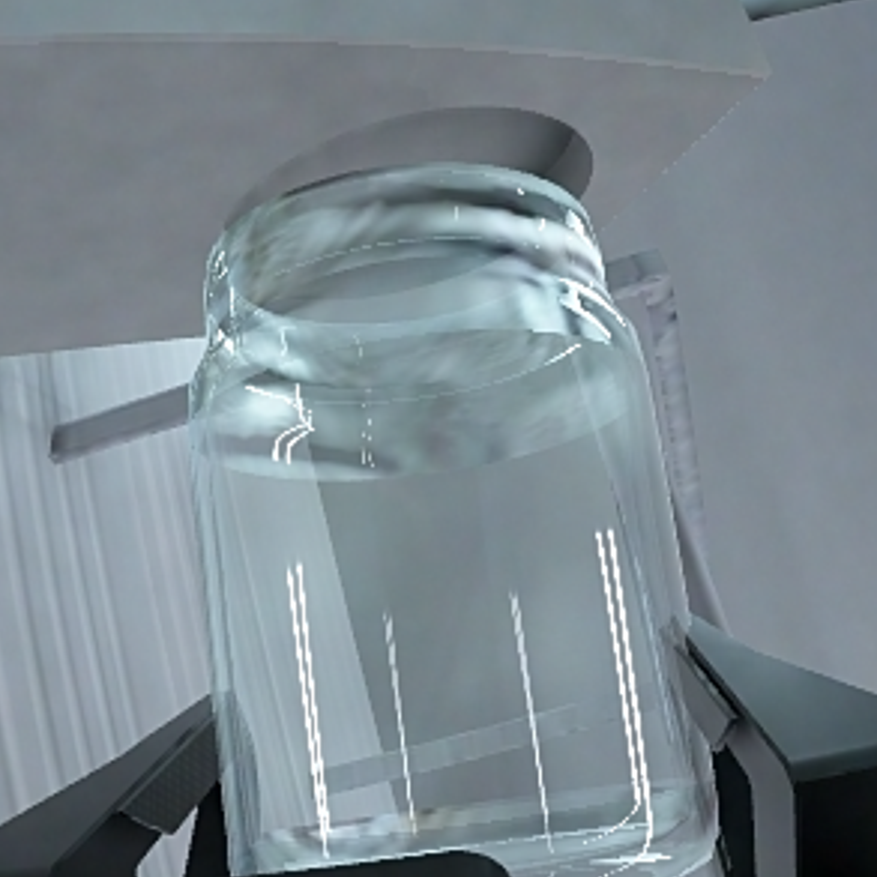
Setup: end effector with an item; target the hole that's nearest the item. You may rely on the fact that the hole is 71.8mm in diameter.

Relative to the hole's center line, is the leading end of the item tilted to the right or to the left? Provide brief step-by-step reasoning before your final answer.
Leading end at (399, 257)
50 mm back along its center line: (434, 531)
If it were straight, that would be at (471, 525)
The difference has a component of 37.5 px to the left
At about 6.04 px/mm, that's 37.5 / 6.04 = 6.2 mm
Its back end leans asin(6.2 / 50) = 7° that way, so its leading end points to the right
So: right

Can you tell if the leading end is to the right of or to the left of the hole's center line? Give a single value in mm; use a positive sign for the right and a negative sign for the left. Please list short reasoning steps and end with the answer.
Leading end at (399, 257), hole at (408, 214)
Gap along the axis ≈ 11.5 mm
Pushed straight in, it lands at (384, 201)
Its miss has a component of 20.3 px to the left
Scale that way ≈ 5.45 px/mm
Offset = 20.3 / 5.45 = 3.7 mm
So: -3.7

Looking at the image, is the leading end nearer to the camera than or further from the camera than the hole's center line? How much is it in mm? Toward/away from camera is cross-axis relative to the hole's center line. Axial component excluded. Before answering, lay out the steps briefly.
Leading end at (399, 257), hole at (408, 214)
Gap along the axis ≈ 11.5 mm
Pushed straight in, it lands at (384, 201)
Its miss has a component of 18.9 px nearer to the camera
Scale that way ≈ 2.41 px/mm
Offset = 18.9 / 2.41 = 7.8 mm
So: nearer, 7.8 mm

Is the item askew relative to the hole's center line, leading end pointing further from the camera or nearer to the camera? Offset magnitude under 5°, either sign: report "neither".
neither
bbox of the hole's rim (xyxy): [218, 106, 593, 300]
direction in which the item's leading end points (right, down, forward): [-0.13, -0.97, 0.21]
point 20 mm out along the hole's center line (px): (435, 309)
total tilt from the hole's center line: 7°
